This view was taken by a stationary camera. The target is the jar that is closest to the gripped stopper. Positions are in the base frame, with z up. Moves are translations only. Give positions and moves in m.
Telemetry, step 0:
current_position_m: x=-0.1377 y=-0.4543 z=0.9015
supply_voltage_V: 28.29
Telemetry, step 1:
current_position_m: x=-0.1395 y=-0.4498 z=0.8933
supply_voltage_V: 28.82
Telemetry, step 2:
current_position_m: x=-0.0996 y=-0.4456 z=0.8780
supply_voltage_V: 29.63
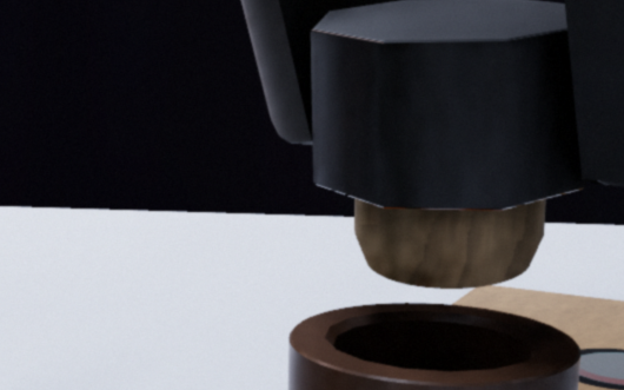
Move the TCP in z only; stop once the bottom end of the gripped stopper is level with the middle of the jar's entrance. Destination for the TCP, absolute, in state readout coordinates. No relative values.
x=-0.0996 y=-0.4456 z=0.8693

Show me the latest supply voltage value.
29.63 V

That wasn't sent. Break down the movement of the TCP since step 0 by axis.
x=0.0381 y=0.0087 z=-0.0235
